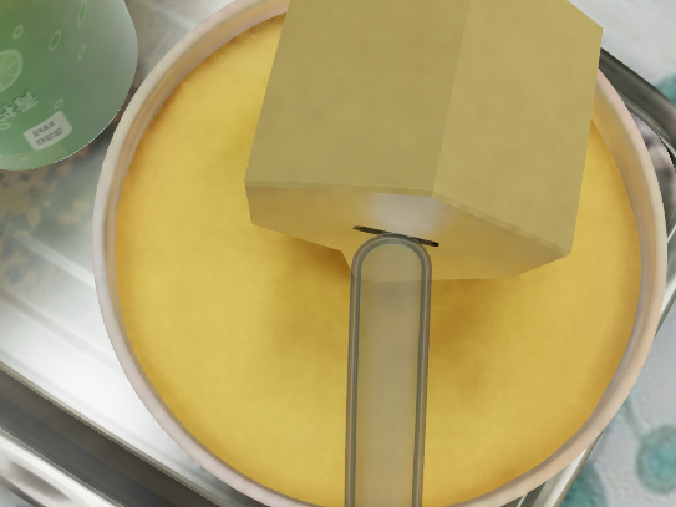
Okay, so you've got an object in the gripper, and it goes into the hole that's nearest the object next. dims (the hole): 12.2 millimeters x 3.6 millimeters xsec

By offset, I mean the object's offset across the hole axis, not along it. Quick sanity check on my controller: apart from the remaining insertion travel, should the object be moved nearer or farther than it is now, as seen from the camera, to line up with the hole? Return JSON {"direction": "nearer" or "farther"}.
{"direction": "farther"}

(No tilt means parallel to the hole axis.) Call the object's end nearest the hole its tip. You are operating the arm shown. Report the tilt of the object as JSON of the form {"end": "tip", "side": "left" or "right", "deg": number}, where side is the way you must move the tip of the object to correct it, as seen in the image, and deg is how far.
{"end": "tip", "side": "right", "deg": 8}

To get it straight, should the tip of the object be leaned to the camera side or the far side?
Lean it 2° to the camera side.
